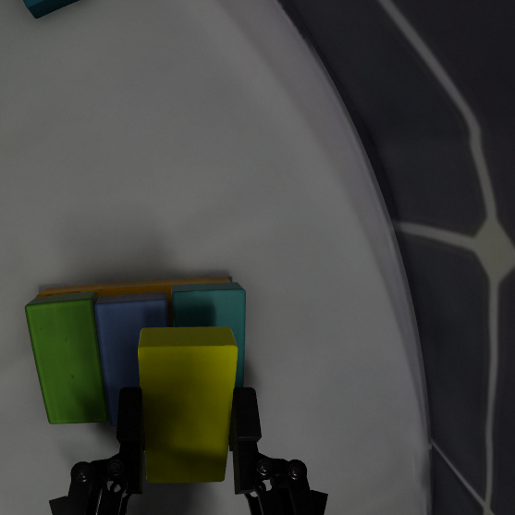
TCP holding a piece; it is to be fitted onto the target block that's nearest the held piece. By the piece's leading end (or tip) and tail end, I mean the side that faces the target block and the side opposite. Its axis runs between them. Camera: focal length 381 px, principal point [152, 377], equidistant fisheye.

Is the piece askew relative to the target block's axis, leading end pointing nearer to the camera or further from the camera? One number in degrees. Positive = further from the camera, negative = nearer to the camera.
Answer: -6

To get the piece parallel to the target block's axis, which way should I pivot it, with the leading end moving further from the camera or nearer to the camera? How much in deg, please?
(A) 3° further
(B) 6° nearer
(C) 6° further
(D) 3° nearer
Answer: C

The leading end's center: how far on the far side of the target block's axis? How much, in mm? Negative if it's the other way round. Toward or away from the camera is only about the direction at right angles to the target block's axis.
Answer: 0.4

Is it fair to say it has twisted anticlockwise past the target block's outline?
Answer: No

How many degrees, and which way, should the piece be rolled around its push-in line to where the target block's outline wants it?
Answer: 2° counterclockwise.

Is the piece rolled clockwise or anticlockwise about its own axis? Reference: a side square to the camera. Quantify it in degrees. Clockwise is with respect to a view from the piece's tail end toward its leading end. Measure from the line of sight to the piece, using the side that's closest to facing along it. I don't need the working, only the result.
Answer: Clockwise, 4°
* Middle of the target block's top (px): [136, 367]
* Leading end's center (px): [185, 400]
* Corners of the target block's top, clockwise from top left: [92, 303], [168, 298], [174, 424], [109, 427]
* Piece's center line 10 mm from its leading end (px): [186, 417]
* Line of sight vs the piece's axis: 36°
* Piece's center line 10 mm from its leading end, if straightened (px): [187, 414]
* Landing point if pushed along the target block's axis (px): [181, 369]
